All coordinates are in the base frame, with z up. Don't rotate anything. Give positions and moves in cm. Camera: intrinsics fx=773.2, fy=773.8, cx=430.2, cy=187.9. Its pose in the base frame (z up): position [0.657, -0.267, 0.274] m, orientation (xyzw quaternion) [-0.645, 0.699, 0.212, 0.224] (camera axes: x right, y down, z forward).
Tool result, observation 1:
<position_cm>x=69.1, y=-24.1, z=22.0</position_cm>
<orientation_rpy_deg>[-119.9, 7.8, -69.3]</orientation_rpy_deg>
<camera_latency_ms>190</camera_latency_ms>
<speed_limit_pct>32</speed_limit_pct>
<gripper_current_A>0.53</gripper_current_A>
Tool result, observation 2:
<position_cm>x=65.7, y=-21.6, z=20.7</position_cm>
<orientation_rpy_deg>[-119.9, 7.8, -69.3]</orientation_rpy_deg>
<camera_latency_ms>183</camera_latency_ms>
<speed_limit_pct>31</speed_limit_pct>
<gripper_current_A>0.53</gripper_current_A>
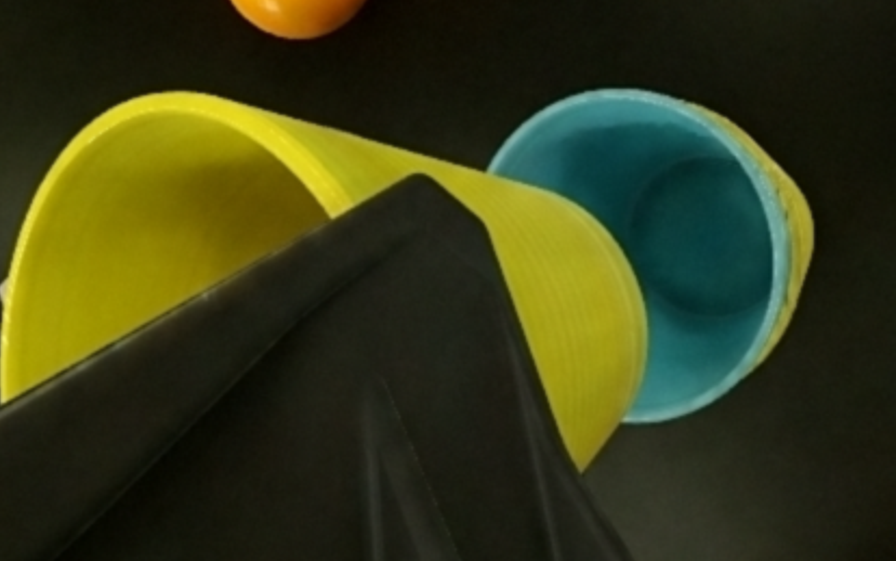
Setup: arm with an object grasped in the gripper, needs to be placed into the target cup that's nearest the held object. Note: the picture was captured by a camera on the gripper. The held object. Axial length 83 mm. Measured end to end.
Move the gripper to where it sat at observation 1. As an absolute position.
x=69.1, y=-24.1, z=22.0
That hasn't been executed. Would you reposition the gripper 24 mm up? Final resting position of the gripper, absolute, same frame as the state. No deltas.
x=65.7, y=-21.6, z=23.1
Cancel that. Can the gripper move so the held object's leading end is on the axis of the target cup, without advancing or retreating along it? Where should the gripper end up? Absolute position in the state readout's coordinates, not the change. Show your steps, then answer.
Now at x=65.7, y=-21.6, z=20.7
Move by x=1.0, y=-0.5, z=0.0
x: 65.7 + 1.0 = 66.7
y: -21.6 - 0.5 = -22.1
z: 20.7 + 0.0 = 20.7
So: x=66.7, y=-22.1, z=20.7
